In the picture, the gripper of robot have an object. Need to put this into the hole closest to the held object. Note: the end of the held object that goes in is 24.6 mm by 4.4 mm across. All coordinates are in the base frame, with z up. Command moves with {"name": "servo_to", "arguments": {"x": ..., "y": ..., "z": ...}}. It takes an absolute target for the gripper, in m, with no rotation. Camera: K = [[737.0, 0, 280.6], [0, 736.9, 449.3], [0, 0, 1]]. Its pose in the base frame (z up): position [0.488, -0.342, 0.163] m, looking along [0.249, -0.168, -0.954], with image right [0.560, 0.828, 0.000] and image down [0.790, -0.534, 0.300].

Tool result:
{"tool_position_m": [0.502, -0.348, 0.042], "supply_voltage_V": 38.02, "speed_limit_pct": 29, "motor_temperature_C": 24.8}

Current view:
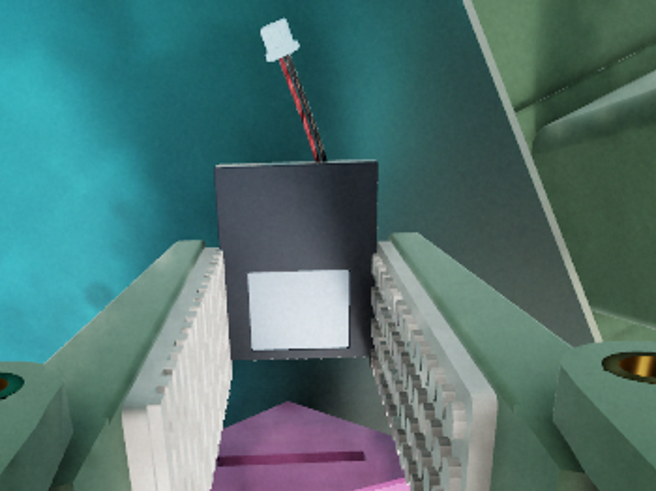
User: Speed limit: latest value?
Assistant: 29%

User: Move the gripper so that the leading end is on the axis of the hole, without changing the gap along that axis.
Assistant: {"name": "servo_to", "arguments": {"x": 0.501, "y": -0.350, "z": 0.045}}
